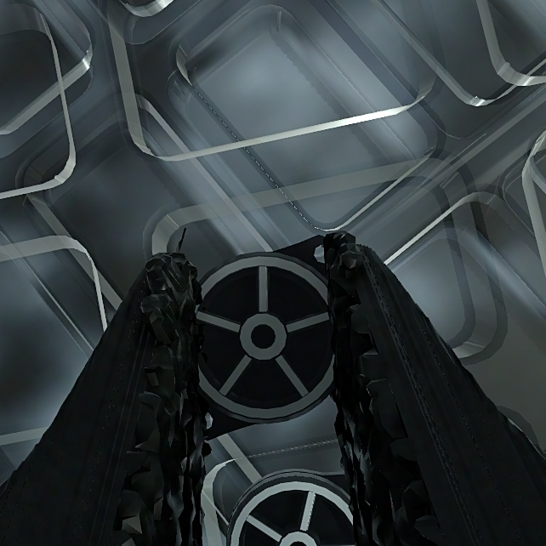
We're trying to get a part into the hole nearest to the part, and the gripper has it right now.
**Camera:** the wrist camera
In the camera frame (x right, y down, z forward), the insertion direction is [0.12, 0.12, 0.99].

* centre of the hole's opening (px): (320, 280)
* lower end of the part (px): (263, 337)
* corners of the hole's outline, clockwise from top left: (141, 213), (459, 146), (509, 350), (180, 414)
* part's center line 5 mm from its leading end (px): (263, 336)
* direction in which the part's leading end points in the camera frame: [0.12, 0.13, 0.98]
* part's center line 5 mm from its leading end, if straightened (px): (263, 337)
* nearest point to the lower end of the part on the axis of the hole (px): (325, 272)
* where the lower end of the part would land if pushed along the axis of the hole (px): (265, 337)
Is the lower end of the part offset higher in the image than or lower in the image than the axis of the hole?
lower
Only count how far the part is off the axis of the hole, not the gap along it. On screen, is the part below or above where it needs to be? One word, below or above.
below
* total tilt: 0°
